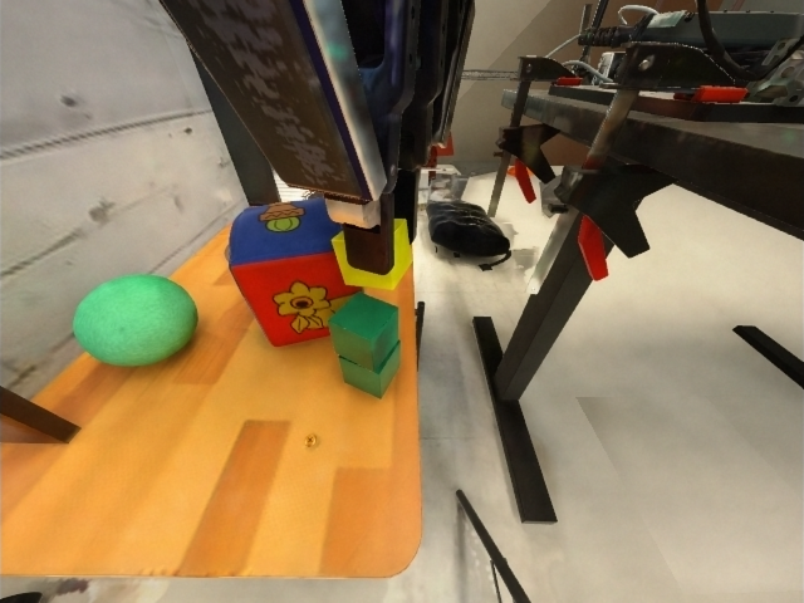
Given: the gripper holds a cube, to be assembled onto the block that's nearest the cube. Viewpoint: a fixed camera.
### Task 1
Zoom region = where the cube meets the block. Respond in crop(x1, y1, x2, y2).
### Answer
crop(320, 230, 470, 380)
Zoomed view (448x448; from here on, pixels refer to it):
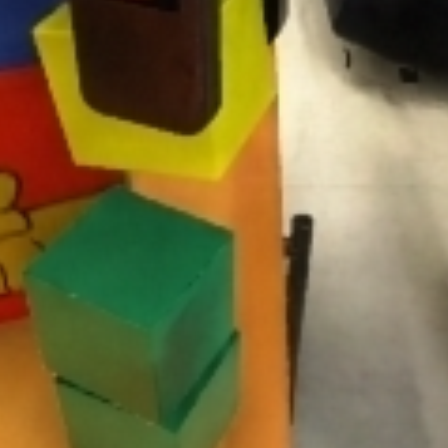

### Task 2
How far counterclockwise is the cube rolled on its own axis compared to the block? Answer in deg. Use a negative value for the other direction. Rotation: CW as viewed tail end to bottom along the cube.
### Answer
8

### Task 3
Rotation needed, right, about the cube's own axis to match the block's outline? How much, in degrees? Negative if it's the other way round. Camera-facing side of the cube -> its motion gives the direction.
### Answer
-8

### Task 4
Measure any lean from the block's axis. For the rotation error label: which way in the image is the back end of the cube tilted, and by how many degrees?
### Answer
Left, 7°

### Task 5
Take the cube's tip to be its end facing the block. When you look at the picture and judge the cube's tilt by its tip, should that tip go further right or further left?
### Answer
The tip should go further left.

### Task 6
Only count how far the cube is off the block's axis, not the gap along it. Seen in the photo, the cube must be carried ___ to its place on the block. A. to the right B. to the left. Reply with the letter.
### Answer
B

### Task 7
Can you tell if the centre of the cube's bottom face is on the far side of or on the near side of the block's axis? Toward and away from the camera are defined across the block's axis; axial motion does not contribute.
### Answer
far side

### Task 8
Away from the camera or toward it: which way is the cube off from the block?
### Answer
away

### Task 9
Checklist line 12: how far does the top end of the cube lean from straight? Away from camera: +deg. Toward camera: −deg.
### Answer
5°

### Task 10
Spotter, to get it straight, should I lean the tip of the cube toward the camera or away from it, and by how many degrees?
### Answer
Away from the camera, 5°

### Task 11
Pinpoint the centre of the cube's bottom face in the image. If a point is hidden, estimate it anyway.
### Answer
[178, 130]

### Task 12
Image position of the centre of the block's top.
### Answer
[130, 249]

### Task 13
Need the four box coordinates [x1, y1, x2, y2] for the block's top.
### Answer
[17, 181, 237, 332]

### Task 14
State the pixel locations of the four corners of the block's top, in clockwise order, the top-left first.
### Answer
[17, 269], [114, 181], [237, 230], [150, 332]

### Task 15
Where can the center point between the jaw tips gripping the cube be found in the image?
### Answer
[199, 71]

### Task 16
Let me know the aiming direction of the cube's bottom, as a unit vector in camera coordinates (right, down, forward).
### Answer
[0.12, 0.79, 0.61]

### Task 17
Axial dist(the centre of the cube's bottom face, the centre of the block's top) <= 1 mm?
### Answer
no

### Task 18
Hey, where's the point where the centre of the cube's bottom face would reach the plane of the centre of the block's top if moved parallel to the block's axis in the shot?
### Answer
[181, 200]
